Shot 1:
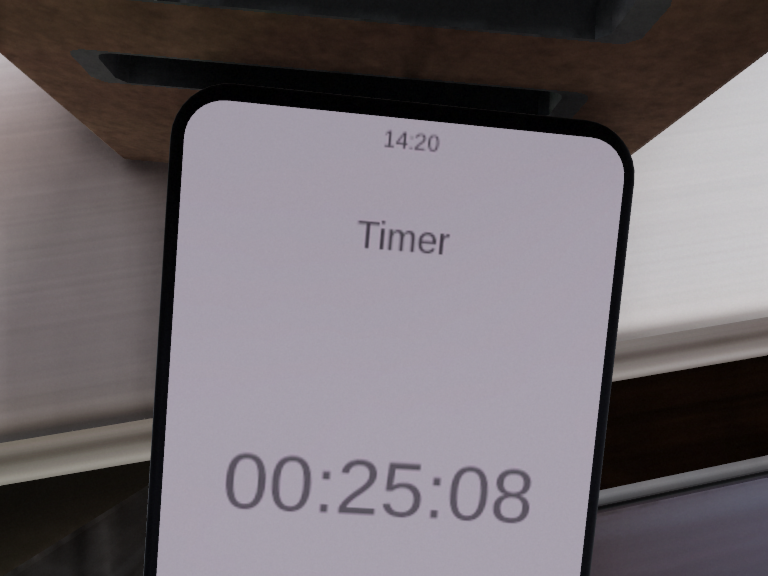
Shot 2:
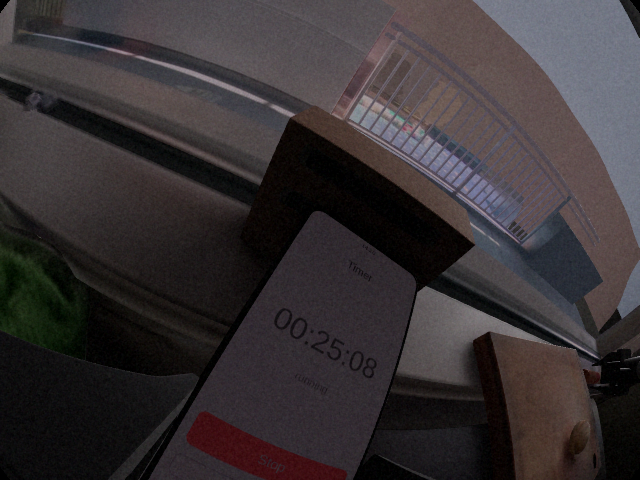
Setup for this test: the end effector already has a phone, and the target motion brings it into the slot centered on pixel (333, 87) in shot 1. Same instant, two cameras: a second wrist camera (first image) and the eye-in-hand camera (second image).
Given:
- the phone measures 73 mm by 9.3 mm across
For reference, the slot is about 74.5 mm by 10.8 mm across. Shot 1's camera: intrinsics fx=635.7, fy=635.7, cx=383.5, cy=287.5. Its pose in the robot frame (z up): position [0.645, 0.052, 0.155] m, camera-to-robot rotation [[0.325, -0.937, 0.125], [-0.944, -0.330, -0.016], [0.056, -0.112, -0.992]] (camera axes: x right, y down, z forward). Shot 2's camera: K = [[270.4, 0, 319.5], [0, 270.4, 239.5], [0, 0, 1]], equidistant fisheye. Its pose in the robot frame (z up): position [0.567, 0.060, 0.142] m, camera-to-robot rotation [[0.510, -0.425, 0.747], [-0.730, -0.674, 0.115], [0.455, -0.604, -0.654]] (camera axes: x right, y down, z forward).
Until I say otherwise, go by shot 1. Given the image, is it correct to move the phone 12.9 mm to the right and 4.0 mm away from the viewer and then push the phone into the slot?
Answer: Not yet. That move goes the wrong way. Tilt the phone's rear end 11° toward the viewer, pivoting on its leading end. Twist it 3° anticlockwise, as seen from its rear end. Shift the phone 12.9 mm to the left and 4.0 mm away from the viewer. Then slide it straight in.
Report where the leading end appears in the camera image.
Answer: (411, 106)
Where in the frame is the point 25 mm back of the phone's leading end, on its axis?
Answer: (397, 262)
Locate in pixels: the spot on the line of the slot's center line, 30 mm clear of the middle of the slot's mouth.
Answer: (318, 265)
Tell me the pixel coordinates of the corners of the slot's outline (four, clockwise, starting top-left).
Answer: (93, 51), (565, 92), (546, 118), (119, 82)
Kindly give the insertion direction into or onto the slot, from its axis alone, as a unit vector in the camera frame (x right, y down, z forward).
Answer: [0.07, -0.99, 0.12]
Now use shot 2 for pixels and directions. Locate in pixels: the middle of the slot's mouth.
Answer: (345, 232)
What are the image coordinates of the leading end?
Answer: (366, 244)
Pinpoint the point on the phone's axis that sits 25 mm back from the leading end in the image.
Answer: (352, 281)
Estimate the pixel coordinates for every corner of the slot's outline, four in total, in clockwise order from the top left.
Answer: (291, 189), (404, 262), (392, 272), (284, 203)
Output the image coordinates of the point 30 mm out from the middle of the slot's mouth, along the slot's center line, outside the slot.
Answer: (329, 268)
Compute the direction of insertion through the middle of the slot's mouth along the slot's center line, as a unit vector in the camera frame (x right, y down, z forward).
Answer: [0.31, -0.58, 0.75]
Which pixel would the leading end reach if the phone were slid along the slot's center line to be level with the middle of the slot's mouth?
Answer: (368, 240)
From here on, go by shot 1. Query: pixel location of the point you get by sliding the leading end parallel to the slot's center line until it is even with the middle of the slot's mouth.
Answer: (413, 83)
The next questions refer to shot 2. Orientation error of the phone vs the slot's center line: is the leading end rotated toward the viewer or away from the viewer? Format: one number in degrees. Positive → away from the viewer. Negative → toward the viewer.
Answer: -10
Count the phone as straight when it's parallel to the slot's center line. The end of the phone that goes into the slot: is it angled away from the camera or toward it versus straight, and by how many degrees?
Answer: Toward the camera, 10°
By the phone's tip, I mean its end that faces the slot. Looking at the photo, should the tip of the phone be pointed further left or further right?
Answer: It should be pointed further left.
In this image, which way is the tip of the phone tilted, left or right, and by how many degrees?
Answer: Right, 3 degrees
